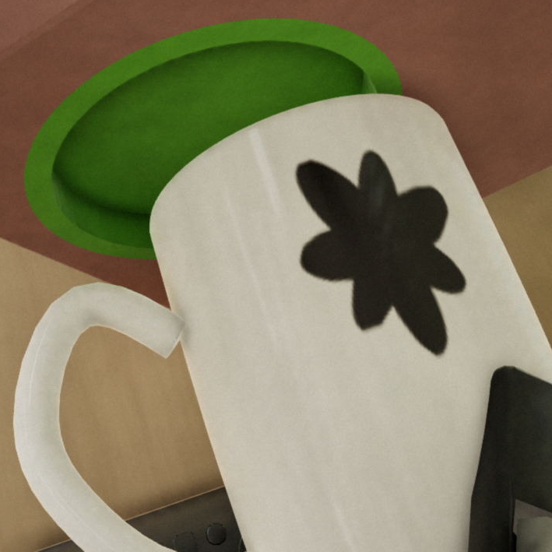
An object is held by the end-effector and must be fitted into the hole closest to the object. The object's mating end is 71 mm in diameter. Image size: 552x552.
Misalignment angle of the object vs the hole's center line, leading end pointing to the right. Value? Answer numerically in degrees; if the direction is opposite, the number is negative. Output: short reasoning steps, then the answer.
Leading end at (298, 187)
50 mm back along its center line: (376, 393)
If it were straight, that would be at (373, 390)
The difference has a component of 2.6 px to the right
At about 4.9 px/mm, that's 2.6 / 4.9 = 0.5 mm
Its back end leans asin(0.5 / 50) = 1° that way, so its leading end points to the left
Answer: -1
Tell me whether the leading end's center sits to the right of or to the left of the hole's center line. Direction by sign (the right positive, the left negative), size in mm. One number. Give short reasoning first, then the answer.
Leading end at (298, 187), hole at (222, 162)
Gap along the axis ≈ 5.8 mm
Pushed straight in, it lands at (290, 166)
Its miss has a component of 63.2 px to the right
Scale that way ≈ 4.4 px/mm
Offset = 63.2 / 4.4 = 14.4 mm
Answer: 14.4
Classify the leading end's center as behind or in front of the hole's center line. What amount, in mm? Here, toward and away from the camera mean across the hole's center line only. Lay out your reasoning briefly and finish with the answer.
Leading end at (298, 187), hole at (222, 162)
Gap along the axis ≈ 5.8 mm
Pushed straight in, it lands at (290, 166)
Its miss has a component of 26.4 px away from the viewer
Scale that way ≈ 2.34 px/mm
Offset = 26.4 / 2.34 = 11.3 mm
Answer: behind, 11.3 mm
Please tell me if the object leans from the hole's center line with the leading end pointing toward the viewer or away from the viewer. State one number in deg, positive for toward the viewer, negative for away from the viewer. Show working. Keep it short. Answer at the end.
Leading end at (298, 187)
50 mm back along its center line: (376, 393)
If it were straight, that would be at (373, 390)
The difference has a component of 4.4 px away from the viewer
At about 1.12 px/mm, that's 4.4 / 1.12 = 3.9 mm
Its back end leans asin(3.9 / 50) = 4° that way, so its leading end points toward the viewer
Answer: 4
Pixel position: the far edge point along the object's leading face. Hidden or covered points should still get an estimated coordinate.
(311, 239)
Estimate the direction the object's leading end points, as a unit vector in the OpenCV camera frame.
[-0.31, -0.88, 0.35]
